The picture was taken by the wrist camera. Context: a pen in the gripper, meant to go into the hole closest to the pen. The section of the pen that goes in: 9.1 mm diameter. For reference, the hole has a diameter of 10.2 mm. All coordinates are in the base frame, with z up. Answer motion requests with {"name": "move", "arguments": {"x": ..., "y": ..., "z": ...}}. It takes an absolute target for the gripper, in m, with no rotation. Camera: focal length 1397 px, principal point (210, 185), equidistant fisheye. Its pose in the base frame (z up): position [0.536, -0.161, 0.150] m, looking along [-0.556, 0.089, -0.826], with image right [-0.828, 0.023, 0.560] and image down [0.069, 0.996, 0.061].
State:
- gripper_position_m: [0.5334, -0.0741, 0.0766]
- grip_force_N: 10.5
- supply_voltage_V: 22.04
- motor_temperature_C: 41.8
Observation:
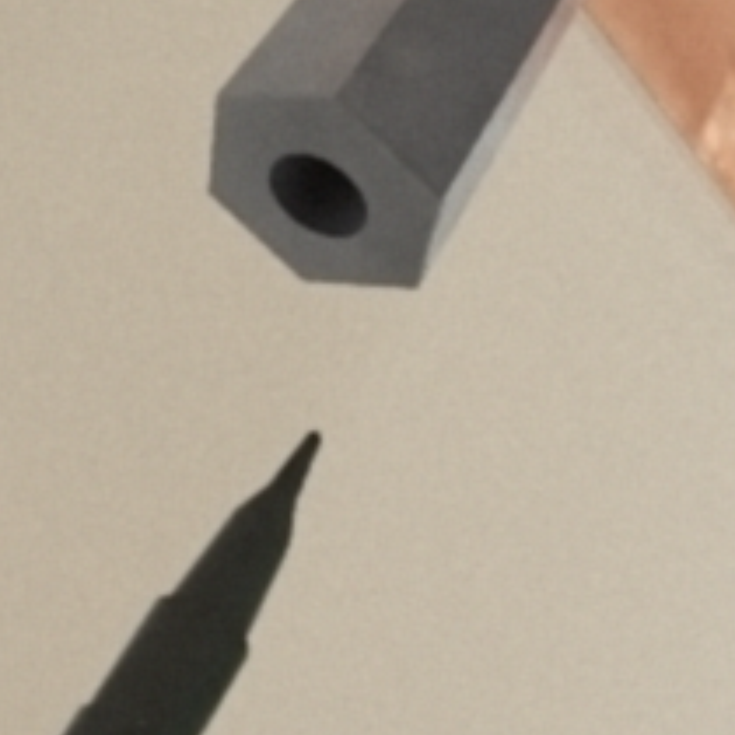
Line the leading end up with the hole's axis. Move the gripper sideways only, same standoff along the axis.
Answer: {"name": "move", "arguments": {"x": 0.5422, "y": -0.0863, "z": 0.0768}}
